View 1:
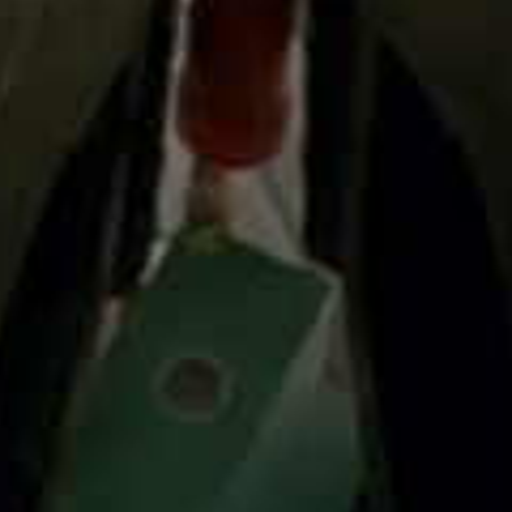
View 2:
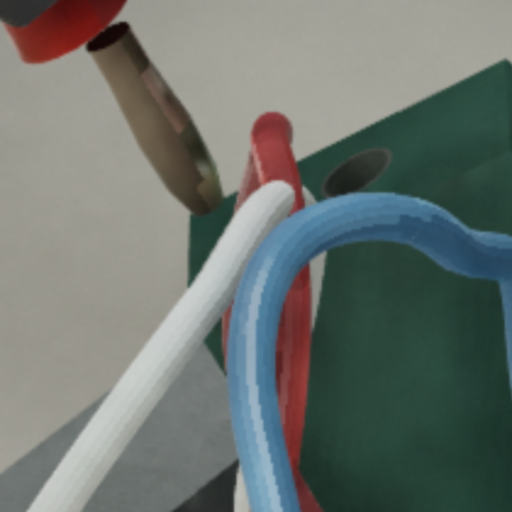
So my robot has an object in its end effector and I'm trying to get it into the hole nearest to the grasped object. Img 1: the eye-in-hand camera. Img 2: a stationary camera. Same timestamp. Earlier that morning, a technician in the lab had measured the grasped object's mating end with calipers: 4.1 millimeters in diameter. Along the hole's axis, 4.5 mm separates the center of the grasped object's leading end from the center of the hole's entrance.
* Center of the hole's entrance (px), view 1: (192, 385)
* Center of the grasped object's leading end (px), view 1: (205, 243)
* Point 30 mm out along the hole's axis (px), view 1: (208, 174)
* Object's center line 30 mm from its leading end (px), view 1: (223, 35)
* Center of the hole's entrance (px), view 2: (356, 173)
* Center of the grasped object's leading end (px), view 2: (208, 206)
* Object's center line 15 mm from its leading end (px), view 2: (108, 29)
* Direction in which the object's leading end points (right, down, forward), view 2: [0.43, 0.80, 0.41]
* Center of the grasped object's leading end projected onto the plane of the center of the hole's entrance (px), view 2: (240, 256)
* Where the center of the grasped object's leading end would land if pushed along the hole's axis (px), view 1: (202, 272)
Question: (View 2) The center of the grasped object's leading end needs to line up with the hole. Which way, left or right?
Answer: Right
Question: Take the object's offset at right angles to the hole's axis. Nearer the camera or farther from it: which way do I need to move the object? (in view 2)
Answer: Farther from it.
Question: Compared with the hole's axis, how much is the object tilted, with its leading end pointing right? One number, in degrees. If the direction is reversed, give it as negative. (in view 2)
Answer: -3
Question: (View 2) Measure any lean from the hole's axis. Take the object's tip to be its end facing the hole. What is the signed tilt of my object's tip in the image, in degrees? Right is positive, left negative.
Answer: -3°
